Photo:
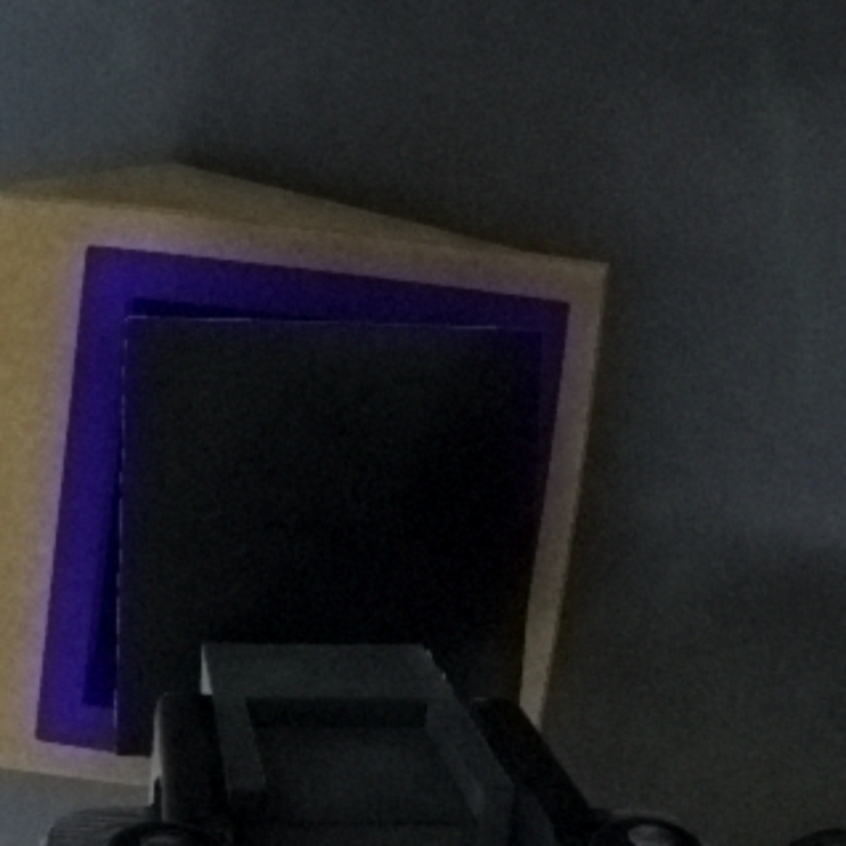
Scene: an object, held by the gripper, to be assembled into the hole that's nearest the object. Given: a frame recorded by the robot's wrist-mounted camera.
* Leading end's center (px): x=325, y=537
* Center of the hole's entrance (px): x=301, y=529
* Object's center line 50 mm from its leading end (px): x=395, y=654
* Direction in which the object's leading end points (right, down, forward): [0.03, -0.16, 0.99]
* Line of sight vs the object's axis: 17 degrees
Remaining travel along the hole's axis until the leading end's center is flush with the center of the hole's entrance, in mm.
Hard to tell from nearly end-on: roughly 0 to 17 mm. A look from the side would help.
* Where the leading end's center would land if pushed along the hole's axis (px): x=316, y=520
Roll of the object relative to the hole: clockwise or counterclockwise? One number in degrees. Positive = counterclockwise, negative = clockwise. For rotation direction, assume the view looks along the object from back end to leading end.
5
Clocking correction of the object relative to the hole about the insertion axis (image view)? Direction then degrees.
CW 5 deg
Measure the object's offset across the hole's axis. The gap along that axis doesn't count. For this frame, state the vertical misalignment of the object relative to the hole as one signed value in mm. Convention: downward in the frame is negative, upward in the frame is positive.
+1 mm
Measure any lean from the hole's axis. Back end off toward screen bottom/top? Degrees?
Toward screen bottom, 4°
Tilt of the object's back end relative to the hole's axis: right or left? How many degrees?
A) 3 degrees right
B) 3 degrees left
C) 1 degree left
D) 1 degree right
A
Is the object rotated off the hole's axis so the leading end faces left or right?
Left
